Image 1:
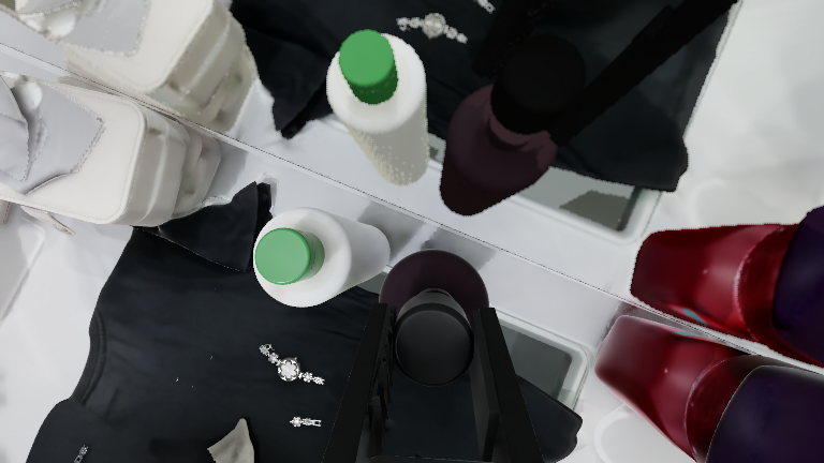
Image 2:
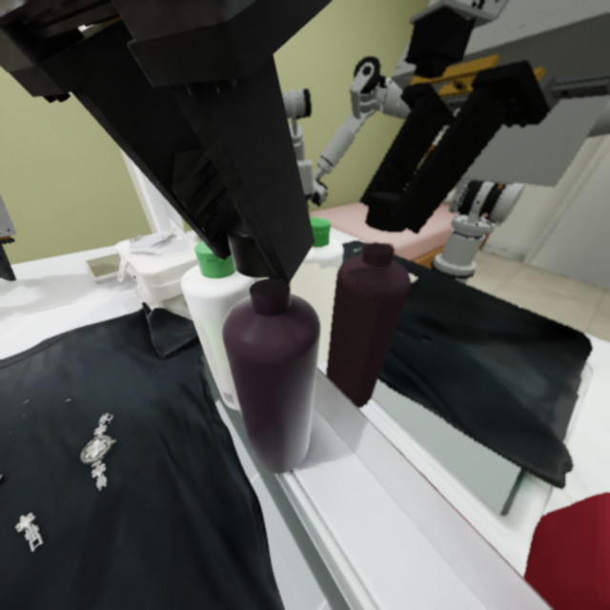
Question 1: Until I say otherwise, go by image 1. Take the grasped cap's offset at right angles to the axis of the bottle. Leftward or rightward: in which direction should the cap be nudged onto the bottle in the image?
Rightward

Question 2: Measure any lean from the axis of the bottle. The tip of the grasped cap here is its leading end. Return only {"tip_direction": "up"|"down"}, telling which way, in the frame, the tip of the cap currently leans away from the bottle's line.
{"tip_direction": "up"}

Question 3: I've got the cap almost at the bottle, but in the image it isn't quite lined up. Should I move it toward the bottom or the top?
top

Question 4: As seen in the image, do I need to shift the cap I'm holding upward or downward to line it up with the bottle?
upward

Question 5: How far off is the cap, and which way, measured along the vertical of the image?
1.6 mm toward the bottom
